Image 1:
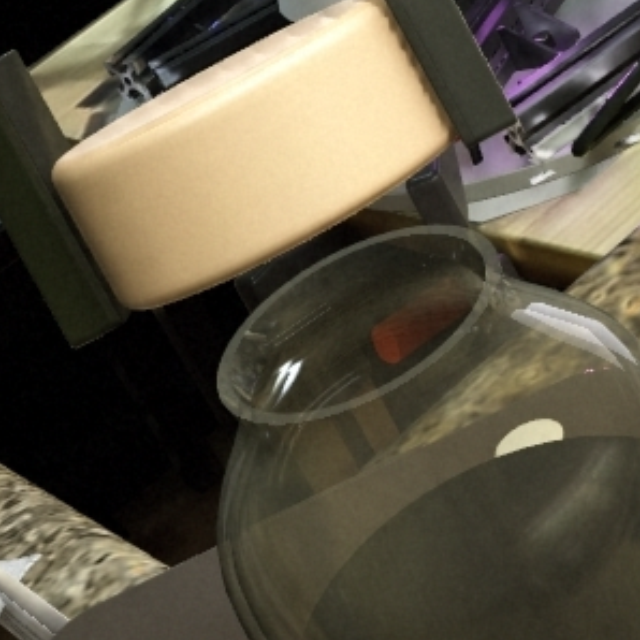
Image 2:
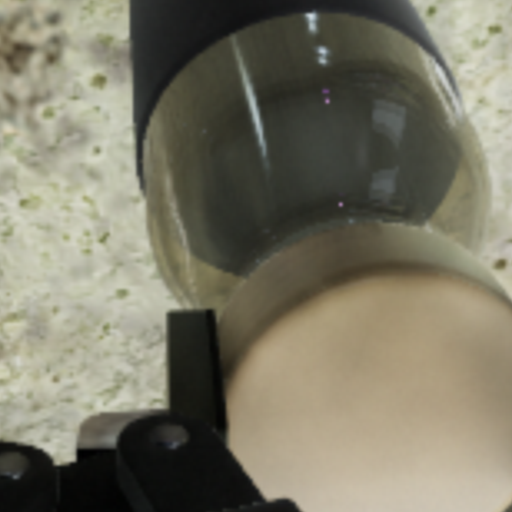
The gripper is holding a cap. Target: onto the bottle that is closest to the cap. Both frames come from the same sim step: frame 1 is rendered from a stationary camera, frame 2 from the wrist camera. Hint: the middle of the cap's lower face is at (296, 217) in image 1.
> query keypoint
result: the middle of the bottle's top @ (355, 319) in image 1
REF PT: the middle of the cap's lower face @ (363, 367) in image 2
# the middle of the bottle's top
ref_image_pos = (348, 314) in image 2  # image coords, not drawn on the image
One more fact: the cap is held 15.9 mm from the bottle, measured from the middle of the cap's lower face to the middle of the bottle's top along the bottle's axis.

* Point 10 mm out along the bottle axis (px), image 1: (322, 259)
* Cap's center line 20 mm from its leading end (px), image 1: (222, 81)
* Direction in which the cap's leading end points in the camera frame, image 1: [0.47, 0.87, 0.12]
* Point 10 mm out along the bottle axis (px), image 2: (359, 353)
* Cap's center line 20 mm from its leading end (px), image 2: (387, 429)
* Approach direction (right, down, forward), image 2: [-0.07, -0.60, 0.80]
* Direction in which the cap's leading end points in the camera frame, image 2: [-0.04, -0.34, 0.94]
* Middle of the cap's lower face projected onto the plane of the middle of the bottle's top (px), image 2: (346, 303)
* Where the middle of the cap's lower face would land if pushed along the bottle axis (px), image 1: (348, 312)

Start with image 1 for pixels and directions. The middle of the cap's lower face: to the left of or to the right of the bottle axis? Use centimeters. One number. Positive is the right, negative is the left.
-0.04

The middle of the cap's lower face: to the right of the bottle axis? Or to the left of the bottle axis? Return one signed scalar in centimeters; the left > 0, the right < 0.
0.04

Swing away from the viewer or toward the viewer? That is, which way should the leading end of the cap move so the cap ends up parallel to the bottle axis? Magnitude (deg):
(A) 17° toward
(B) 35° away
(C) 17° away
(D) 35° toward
C

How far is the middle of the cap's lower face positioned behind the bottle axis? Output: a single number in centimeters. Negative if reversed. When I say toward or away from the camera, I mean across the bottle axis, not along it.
0.26
